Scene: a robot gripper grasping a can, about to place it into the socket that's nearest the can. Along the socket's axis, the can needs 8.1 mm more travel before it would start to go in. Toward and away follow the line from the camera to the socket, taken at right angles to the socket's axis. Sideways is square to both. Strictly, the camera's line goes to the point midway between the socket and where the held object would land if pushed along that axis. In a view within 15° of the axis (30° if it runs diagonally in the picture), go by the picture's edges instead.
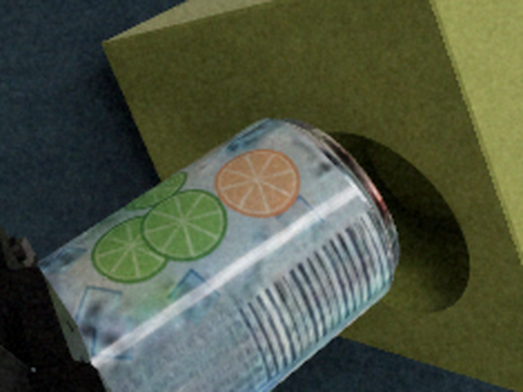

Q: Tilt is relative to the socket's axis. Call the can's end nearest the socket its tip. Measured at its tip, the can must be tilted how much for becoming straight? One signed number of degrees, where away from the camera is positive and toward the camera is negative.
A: +11°

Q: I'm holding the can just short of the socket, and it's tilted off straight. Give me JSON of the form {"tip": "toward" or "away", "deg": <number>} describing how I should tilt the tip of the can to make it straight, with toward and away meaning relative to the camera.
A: {"tip": "away", "deg": 11}

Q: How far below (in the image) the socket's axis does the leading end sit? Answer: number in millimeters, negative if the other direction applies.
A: -12.6

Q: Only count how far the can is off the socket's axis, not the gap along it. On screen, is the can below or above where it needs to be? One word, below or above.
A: above
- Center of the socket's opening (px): [371, 223]
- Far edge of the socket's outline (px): [326, 258]
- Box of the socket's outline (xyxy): [291, 132, 469, 313]
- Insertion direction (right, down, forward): [0.74, -0.41, 0.53]
